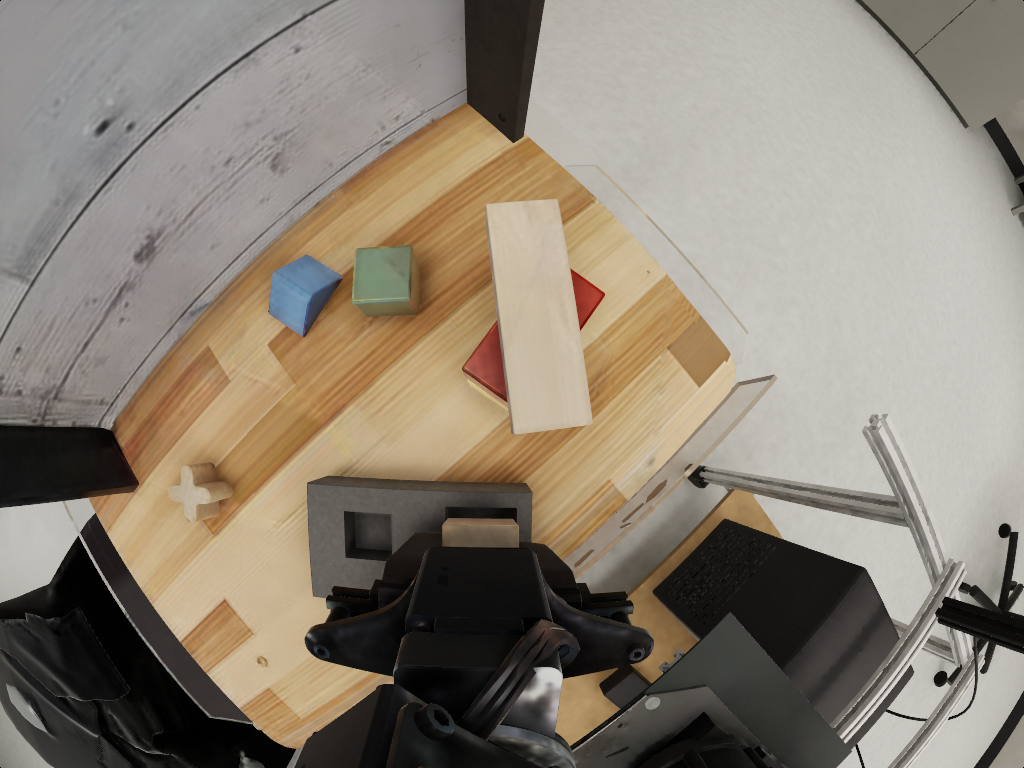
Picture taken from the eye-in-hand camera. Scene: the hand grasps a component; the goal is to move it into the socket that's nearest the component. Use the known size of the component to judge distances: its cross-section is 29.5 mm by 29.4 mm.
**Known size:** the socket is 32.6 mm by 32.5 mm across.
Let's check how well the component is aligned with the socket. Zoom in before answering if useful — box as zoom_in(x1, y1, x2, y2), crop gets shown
zoom_in(400, 490, 530, 620)
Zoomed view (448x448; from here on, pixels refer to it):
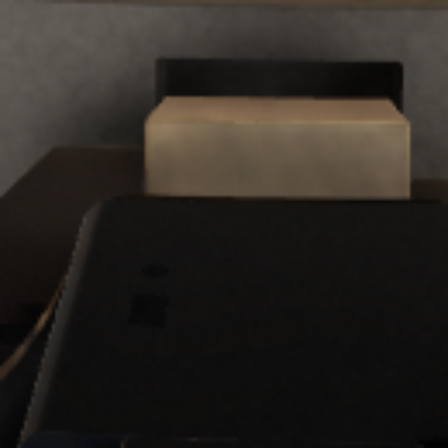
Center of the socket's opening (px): (278, 178)
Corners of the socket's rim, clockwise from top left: (155, 56), (403, 61), (398, 292), (156, 289)
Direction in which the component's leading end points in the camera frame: [-0.07, 0.22, 0.97]
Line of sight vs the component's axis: 9°
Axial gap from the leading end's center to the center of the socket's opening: 0.34 cm
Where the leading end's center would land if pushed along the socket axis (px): (277, 201)
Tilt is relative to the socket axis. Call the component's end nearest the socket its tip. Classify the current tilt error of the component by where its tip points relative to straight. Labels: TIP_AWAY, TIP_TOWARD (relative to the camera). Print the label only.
TIP_AWAY
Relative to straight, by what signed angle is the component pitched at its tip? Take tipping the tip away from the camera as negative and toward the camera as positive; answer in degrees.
-8°
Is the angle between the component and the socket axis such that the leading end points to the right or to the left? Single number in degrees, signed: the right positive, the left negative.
0
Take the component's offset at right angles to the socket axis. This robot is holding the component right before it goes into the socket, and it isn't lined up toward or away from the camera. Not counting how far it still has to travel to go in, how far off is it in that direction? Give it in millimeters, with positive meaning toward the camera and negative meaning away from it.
-3.1 mm
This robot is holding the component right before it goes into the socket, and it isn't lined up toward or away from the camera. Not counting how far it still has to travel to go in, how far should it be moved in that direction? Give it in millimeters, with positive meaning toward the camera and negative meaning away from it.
+3.1 mm
